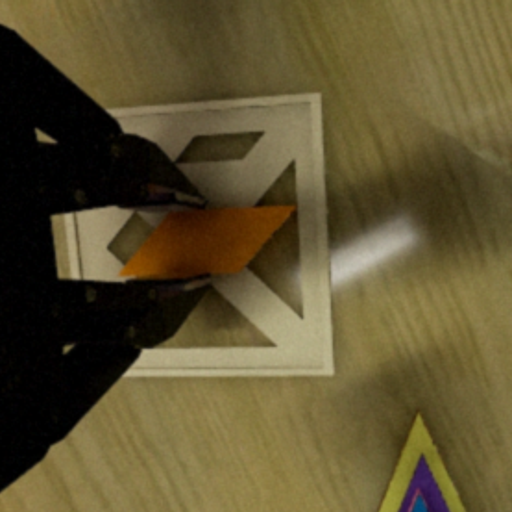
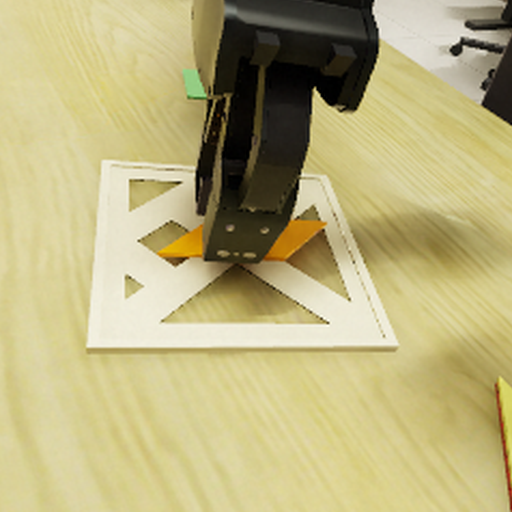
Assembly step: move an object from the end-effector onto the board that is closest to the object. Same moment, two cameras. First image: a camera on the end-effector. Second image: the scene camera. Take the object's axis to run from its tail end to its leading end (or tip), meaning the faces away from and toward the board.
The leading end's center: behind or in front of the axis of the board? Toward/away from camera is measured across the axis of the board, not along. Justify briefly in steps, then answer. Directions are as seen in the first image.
The first image: leading end at (206, 241), board at (195, 244)
The second image: leading end at (248, 239), board at (232, 244)
Let g be the gap along the axis, d the offset away from the first image's camera, and s the offset downward in the first image
s ≈ -1.0 mm
In the first image it looks -5.0 mm out along the axis: 0.51 g + 0.86 d = -5.0
In the second image it looks 4.1 mm out along the axis: 0.77 g - 0.16 d - 0.62 s = 4.1
Solving: g = 2.9 mm, d = -7.6 mm
So: In front

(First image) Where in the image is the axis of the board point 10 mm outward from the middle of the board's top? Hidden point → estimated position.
(182, 244)

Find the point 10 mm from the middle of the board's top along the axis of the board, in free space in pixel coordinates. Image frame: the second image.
(236, 228)

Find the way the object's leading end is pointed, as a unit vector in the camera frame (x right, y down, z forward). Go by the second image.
[-0.19, 0.78, 0.59]

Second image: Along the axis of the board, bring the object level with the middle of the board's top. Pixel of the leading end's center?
(247, 243)

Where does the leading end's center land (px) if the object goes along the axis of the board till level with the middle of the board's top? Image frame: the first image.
(209, 241)
